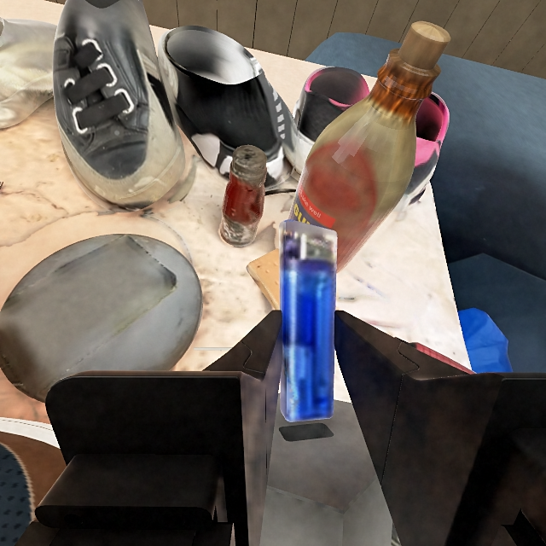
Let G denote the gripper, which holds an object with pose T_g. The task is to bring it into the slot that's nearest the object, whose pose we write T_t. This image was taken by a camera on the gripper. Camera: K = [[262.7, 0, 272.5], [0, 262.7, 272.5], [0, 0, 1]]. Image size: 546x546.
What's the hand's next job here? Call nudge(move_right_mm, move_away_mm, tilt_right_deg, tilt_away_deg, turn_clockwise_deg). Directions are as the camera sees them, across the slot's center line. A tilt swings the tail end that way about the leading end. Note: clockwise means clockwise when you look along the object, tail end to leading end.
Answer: nudge(0.0, 0.5, 2, 0, -2)
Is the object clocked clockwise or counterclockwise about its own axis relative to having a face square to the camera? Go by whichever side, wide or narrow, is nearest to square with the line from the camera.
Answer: counterclockwise
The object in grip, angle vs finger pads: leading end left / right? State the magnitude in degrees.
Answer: right, 0.1°
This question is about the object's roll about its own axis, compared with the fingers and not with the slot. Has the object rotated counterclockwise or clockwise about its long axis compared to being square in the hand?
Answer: counterclockwise
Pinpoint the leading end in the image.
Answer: (306,416)
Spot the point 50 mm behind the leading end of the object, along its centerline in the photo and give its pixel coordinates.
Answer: (307,299)
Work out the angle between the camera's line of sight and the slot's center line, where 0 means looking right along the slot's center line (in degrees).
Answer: 54.8°
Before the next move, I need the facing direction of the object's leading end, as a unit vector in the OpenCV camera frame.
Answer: [0.00, 1.00, 0.07]
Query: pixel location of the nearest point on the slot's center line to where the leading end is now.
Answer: (306,415)
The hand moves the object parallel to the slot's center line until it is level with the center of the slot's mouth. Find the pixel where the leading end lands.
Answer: (305,432)
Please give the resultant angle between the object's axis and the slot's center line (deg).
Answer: 1.6°
